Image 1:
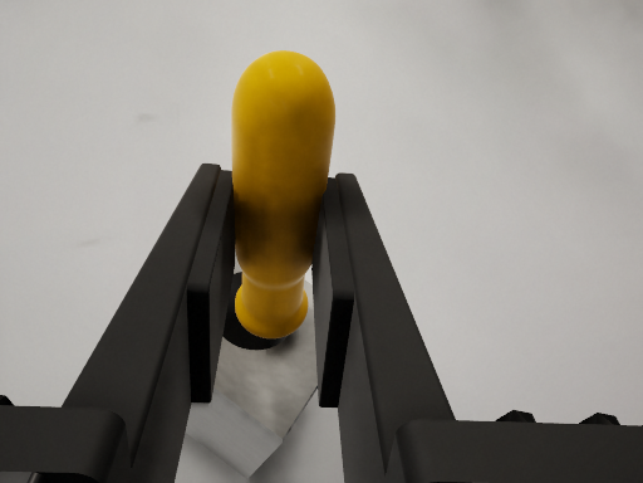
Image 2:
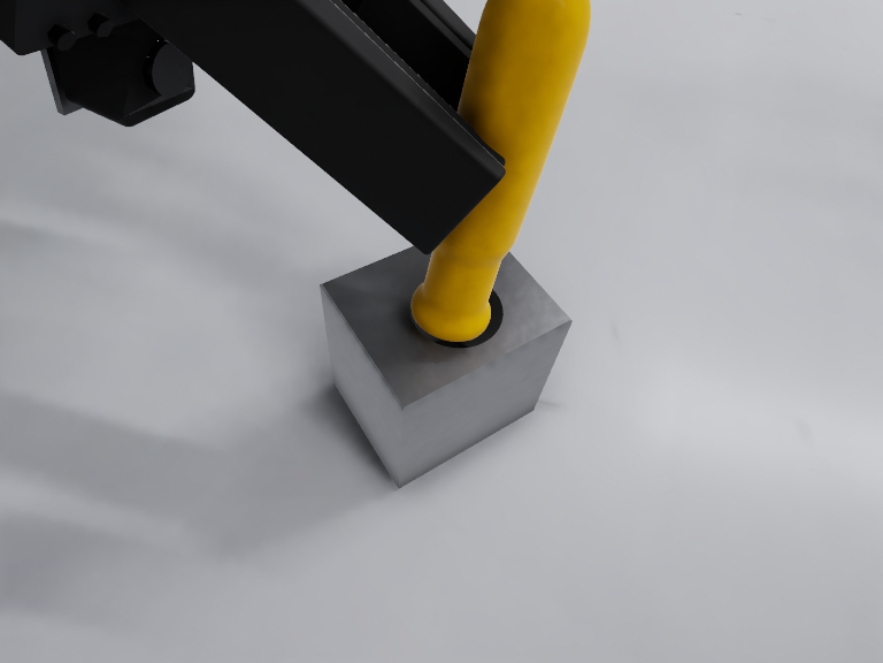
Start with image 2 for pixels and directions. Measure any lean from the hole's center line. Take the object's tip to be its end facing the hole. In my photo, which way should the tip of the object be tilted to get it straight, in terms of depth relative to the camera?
Away from the camera
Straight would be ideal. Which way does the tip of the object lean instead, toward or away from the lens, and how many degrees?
Toward the lens, 9°
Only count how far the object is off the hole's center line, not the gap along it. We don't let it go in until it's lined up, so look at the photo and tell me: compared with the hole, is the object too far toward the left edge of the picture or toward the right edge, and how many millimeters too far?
Toward the left edge, 1.6 mm
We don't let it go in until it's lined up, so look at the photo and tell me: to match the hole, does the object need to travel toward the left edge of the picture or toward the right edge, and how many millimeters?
Toward the right edge, 1.6 mm
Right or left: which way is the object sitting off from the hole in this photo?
left
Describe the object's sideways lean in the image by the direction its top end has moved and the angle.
Right, 6°
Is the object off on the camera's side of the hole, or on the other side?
the camera's side
